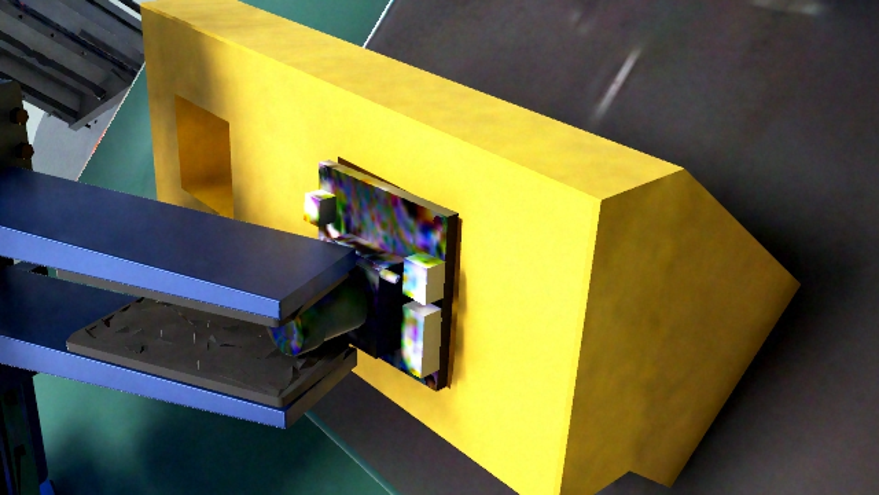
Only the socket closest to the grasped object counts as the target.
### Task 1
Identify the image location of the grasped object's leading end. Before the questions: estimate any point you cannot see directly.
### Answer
(386,270)

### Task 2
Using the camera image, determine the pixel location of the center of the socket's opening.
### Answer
(393,270)

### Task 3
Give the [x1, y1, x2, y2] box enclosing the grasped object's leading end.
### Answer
[328, 159, 458, 386]

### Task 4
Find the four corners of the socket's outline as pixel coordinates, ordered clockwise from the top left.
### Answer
(337,155), (464,219), (451,390), (337,311)

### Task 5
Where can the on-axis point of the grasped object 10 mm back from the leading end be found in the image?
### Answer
(349,284)

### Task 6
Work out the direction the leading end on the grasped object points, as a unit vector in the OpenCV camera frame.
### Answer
[0.70, -0.25, 0.66]

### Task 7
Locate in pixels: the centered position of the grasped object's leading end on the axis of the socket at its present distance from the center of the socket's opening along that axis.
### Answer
(387,273)

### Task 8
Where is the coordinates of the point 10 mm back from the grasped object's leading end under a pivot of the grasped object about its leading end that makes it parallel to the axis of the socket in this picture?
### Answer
(348,285)

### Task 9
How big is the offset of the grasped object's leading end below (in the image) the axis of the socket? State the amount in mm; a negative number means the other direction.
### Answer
-0.5

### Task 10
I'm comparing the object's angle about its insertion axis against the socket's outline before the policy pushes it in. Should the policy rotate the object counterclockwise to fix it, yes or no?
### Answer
No.

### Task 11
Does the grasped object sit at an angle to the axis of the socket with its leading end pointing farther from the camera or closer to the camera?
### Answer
farther

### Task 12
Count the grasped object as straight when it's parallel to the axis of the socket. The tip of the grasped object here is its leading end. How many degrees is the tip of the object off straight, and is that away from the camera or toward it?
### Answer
3.5°, away from the camera

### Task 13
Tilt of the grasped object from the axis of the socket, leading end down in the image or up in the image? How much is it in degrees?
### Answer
down, 0.3°
